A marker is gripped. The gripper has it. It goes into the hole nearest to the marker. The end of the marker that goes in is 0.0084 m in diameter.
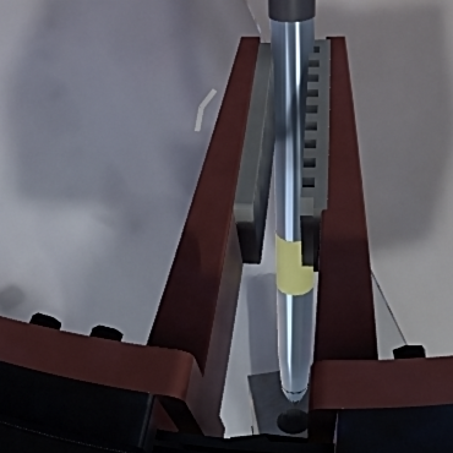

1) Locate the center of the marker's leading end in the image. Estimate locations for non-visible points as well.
(294, 403)

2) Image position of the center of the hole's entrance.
(293, 421)

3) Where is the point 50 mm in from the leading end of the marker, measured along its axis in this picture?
(295, 287)

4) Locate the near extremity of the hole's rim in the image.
(293, 434)

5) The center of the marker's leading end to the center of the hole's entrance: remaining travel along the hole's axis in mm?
11 mm

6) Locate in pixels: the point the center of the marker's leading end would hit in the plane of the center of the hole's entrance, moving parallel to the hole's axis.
(294, 421)

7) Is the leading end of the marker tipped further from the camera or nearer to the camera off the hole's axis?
Nearer

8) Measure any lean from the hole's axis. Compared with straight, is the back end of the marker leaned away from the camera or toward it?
Away from the camera

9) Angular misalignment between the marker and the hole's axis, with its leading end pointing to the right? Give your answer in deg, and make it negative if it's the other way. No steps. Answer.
-1

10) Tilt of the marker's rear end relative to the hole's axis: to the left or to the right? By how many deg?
Right, 1°

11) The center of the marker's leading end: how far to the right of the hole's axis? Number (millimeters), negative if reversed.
0

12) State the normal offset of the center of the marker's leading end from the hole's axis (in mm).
0 mm
